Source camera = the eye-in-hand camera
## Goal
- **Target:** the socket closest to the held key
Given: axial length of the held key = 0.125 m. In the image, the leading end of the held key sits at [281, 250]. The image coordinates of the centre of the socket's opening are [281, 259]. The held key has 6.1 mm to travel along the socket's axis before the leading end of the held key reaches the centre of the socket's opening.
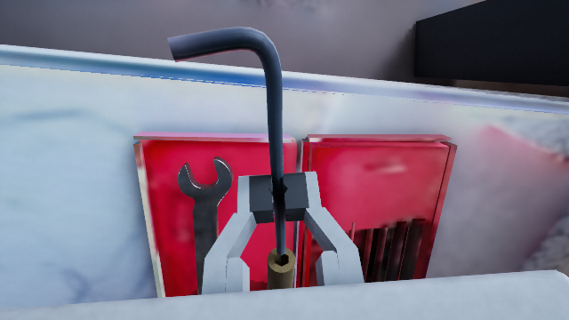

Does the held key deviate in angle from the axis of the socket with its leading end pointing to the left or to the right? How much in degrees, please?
Right, 3.5°
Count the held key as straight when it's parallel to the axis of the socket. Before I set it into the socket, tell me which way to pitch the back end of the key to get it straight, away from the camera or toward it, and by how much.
Away from the camera by 1.9°
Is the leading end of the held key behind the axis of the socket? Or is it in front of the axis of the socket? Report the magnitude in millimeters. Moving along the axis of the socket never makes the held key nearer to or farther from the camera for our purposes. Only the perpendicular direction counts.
Behind, 2 mm
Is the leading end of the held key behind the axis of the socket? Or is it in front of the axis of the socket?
Behind
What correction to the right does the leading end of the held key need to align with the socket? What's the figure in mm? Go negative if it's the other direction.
0
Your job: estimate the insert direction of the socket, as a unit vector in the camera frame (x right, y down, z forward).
[-0.04, 0.77, 0.64]
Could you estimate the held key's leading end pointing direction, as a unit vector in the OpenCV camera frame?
[0.02, 0.75, 0.66]
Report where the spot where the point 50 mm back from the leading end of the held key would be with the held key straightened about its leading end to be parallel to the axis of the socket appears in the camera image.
[284, 193]
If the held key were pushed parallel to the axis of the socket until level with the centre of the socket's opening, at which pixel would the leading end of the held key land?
[280, 256]
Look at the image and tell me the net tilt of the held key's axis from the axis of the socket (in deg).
4.0°
